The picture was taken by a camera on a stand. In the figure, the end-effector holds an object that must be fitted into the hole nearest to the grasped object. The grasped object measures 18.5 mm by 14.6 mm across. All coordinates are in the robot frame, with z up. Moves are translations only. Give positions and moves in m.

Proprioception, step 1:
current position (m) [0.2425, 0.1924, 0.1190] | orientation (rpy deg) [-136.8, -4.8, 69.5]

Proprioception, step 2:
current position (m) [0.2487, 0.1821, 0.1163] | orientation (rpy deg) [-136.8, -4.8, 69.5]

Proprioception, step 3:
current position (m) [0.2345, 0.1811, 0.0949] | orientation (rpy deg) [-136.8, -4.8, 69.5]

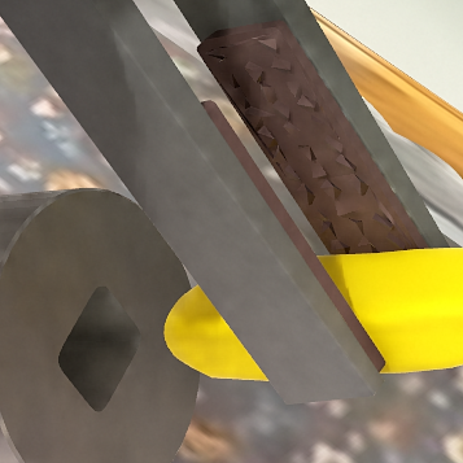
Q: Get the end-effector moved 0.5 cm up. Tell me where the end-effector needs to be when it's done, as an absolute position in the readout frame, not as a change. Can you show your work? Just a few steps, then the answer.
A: Now at [0.2345, 0.1811, 0.0949]
Move by [0.0000, 0.0000, 0.0050]
x: 0.2345 + 0.0000 = 0.2345
y: 0.1811 + 0.0000 = 0.1811
z: 0.0949 + 0.0050 = 0.0999
Final answer: [0.2345, 0.1811, 0.0999]

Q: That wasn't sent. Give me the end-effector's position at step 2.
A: [0.2487, 0.1821, 0.1163]
